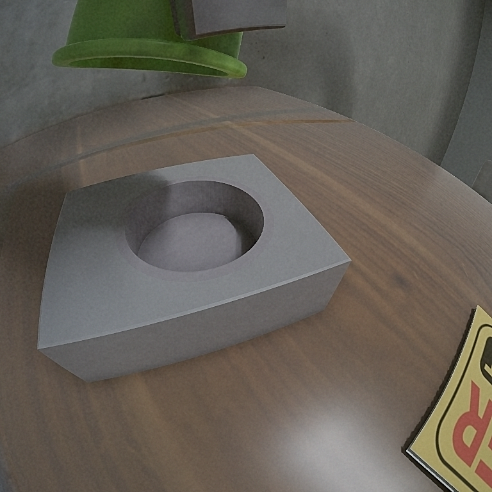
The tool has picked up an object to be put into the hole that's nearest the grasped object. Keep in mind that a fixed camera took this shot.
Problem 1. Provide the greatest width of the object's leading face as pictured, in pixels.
194 px
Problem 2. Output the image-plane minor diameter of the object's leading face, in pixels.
18 px
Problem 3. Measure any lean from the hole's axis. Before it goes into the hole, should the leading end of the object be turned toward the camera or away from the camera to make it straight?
away
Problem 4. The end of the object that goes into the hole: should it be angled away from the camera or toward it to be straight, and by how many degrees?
Away from the camera, 8°
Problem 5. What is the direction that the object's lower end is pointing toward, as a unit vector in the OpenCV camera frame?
[-0.22, 0.81, 0.55]
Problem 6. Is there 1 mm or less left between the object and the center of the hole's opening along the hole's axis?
No
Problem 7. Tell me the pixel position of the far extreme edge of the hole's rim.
[186, 181]
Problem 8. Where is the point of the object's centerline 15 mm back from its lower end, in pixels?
[160, 13]
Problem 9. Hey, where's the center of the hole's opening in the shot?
[193, 216]
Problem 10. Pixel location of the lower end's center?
[148, 65]
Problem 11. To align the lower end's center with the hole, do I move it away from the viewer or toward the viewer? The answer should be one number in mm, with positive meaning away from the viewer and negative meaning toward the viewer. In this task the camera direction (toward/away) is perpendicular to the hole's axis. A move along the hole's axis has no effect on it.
3.2
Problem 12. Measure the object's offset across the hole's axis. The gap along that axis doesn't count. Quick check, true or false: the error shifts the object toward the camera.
True
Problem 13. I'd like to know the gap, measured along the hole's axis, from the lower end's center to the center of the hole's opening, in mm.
54.7 mm
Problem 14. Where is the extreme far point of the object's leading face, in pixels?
[151, 70]
